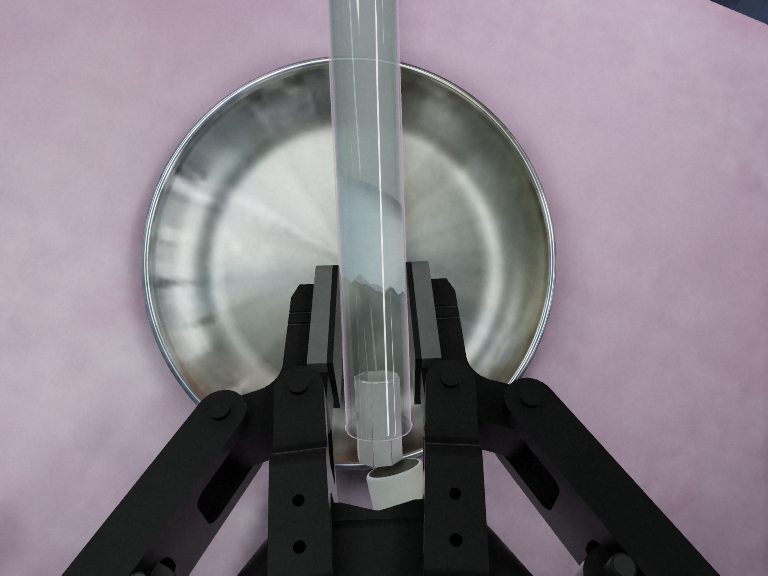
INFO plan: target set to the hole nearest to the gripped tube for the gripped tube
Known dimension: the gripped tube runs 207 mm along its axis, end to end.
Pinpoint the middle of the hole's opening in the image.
(394, 467)
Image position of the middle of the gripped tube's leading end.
(379, 457)
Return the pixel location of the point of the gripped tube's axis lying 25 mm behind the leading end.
(376, 380)
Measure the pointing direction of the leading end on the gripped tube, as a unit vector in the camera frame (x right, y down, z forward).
[0.04, 0.99, 0.14]
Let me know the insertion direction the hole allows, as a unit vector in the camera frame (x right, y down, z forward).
[0.26, 0.96, -0.05]
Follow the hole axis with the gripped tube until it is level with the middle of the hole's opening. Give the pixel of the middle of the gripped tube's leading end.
(383, 468)
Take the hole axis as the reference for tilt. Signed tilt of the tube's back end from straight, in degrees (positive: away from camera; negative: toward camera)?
-12°
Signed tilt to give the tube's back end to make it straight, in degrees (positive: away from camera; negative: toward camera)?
+12°
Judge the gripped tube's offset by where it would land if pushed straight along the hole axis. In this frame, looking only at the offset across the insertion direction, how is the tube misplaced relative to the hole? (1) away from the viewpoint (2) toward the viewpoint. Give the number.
1
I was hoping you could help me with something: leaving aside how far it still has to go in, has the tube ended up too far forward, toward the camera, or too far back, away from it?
back
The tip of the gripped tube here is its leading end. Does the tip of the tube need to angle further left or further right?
Further right
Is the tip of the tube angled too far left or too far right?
Too far left
